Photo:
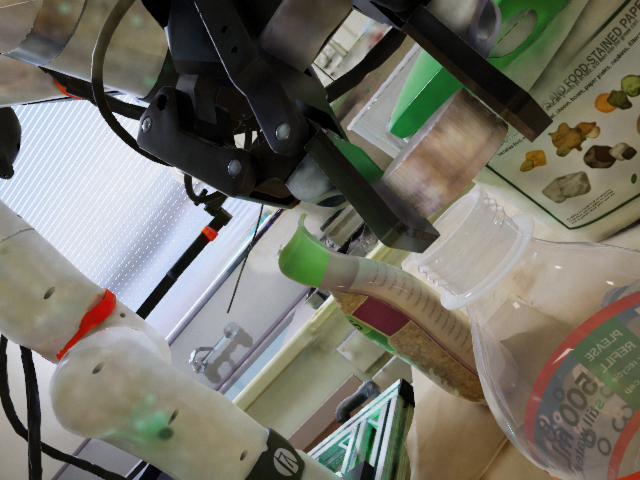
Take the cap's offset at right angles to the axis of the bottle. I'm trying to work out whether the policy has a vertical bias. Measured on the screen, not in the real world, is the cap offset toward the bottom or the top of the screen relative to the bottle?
Top
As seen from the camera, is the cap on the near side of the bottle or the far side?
near
